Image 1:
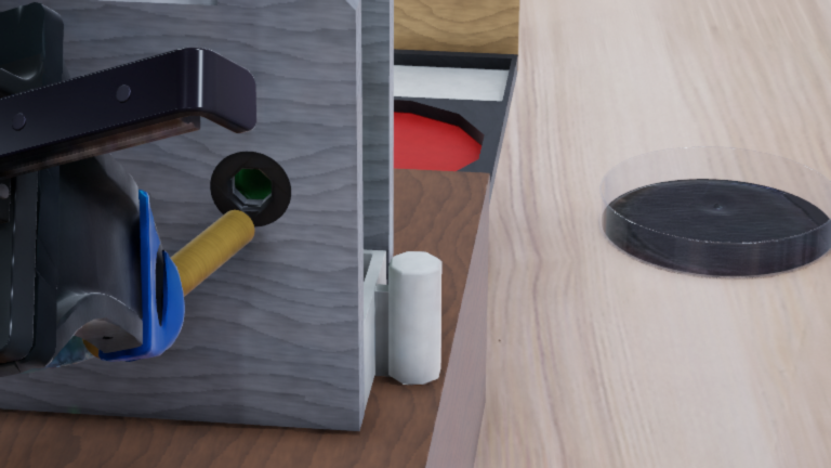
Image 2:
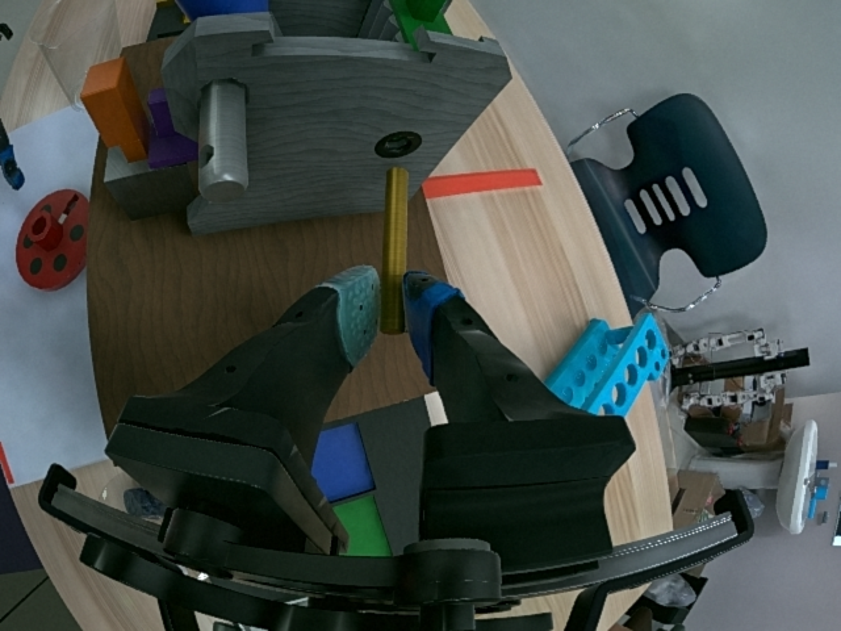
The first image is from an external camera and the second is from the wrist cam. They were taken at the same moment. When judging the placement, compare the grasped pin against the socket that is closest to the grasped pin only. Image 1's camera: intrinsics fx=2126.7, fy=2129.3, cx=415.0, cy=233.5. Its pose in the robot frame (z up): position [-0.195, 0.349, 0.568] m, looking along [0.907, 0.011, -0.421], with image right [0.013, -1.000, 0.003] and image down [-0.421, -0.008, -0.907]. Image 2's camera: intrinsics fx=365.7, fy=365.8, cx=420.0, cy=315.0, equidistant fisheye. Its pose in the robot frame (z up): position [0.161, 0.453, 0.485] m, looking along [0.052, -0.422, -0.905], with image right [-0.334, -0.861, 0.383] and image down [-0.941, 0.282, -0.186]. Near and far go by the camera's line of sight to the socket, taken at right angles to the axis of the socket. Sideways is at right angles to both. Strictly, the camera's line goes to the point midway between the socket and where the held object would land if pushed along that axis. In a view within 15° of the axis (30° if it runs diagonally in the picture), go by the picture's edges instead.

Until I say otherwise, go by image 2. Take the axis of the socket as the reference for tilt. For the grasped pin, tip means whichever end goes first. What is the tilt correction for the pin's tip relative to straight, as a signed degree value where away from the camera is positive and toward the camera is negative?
-8°
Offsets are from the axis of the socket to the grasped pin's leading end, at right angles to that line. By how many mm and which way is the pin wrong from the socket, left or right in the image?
2.8 mm left
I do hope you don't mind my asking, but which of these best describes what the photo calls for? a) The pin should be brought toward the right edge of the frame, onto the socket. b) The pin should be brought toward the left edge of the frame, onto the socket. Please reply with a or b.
a
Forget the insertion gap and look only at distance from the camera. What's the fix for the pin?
Move it toward the camera.
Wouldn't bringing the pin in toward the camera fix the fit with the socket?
Yes
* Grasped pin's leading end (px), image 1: [239, 226]
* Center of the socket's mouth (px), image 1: [251, 189]
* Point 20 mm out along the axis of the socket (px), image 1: [231, 227]
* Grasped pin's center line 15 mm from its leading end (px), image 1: [206, 252]
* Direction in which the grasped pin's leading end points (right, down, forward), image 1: [0.38, -0.37, 0.84]
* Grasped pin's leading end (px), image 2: [397, 172]
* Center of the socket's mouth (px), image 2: [398, 144]
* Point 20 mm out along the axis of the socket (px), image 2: [409, 191]
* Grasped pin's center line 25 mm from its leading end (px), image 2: [395, 232]
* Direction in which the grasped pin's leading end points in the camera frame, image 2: [0.00, -0.98, 0.22]
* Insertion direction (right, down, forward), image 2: [-0.22, -0.97, 0.10]
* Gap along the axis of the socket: 9.3 mm
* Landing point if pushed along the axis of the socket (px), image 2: [392, 151]
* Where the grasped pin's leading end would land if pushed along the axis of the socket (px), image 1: [248, 208]
